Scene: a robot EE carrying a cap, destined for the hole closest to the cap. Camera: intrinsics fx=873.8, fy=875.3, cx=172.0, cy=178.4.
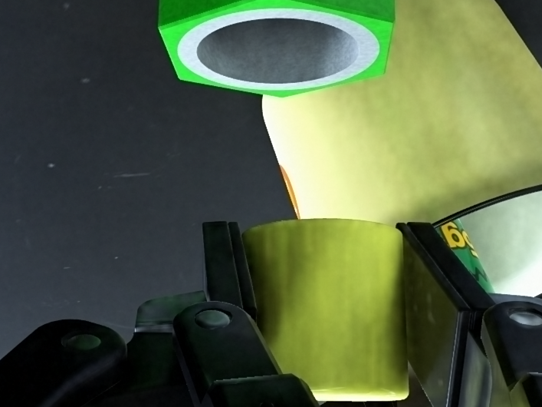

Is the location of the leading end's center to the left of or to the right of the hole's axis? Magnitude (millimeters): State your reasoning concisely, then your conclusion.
Leading end at (320, 236), hole at (277, 53)
Gap along the axis ≈ 34.3 mm
Pushed straight in, it lands at (319, 68)
Its miss has a component of 42.6 px right
Scale that way ≈ 5.13 px/mm
Offset = 42.6 / 5.13 = 8.3 mm
Answer: Right, 8.3 mm
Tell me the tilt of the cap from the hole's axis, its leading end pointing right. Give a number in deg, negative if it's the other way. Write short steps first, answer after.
Leading end at (320, 236)
20 mm back along its center line: (322, 343)
If it were straight, that would be at (320, 343)
The difference has a component of 1.8 px right
At about 5.52 px/mm, that's 1.8 / 5.52 = 0.3 mm
Its rear end leans asin(0.3 / 20) = 1° that way, so its leading end points left
Answer: -1
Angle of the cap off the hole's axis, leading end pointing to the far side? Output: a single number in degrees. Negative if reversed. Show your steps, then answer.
Leading end at (320, 236)
20 mm back along its center line: (322, 343)
If it were straight, that would be at (320, 343)
The difference has a component of 0.1 px to the near side
At about 0.5 px/mm, that's 0.1 / 0.5 = 0.2 mm
Its rear end leans asin(0.2 / 20) = 1° that way, so its leading end points to the far side
Answer: +1
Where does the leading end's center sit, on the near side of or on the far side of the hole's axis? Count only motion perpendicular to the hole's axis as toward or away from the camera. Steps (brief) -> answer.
Leading end at (320, 236), hole at (277, 53)
Gap along the axis ≈ 34.3 mm
Pushed straight in, it lands at (319, 68)
Its miss has a component of 15.4 px to the far side
Scale that way ≈ 2.01 px/mm
Offset = 15.4 / 2.01 = 7.7 mm
Answer: Far side
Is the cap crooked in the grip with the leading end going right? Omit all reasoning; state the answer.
Yes
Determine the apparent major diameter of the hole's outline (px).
163 px
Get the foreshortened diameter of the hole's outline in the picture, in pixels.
65 px
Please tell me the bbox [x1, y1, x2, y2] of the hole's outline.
[196, 18, 359, 83]
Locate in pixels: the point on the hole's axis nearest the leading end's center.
(275, 227)
